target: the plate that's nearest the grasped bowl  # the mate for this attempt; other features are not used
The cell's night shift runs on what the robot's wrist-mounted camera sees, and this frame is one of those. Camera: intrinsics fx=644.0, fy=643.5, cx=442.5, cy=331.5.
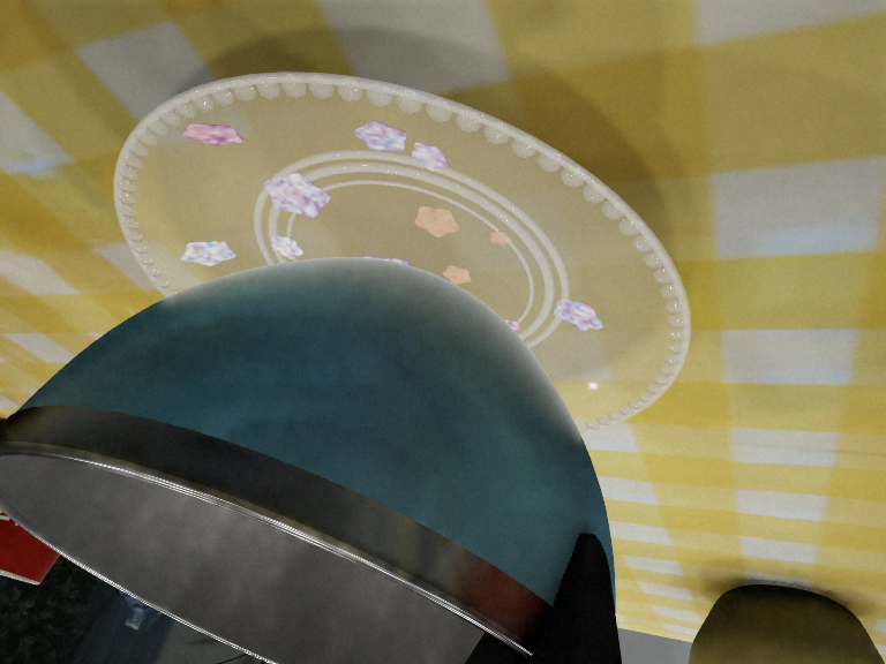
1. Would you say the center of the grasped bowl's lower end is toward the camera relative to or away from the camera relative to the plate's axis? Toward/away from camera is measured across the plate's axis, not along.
Away

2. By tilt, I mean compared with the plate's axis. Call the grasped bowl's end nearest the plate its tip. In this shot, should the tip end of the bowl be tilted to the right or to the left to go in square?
It should be tilted to the left.

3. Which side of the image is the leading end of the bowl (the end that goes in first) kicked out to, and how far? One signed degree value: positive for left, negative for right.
-6°

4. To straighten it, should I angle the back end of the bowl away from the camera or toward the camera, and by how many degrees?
Away from the camera, 6 degrees

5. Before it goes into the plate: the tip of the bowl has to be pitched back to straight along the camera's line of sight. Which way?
Toward the lens

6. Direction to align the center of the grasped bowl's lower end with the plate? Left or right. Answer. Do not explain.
Left

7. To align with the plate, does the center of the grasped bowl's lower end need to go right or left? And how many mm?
6.3 mm left
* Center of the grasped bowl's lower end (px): x=407, y=355
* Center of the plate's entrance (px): x=392, y=319
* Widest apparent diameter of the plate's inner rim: 564 px
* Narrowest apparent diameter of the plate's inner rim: 301 px
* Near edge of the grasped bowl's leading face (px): x=439, y=271
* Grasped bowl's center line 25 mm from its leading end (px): x=369, y=437
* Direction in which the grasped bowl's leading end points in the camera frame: [0.32, -0.74, 0.59]
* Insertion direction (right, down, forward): [0.24, -0.83, 0.51]
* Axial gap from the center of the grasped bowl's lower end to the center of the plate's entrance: 7.4 mm
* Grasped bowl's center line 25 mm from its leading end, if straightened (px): x=378, y=444
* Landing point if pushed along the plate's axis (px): x=414, y=331
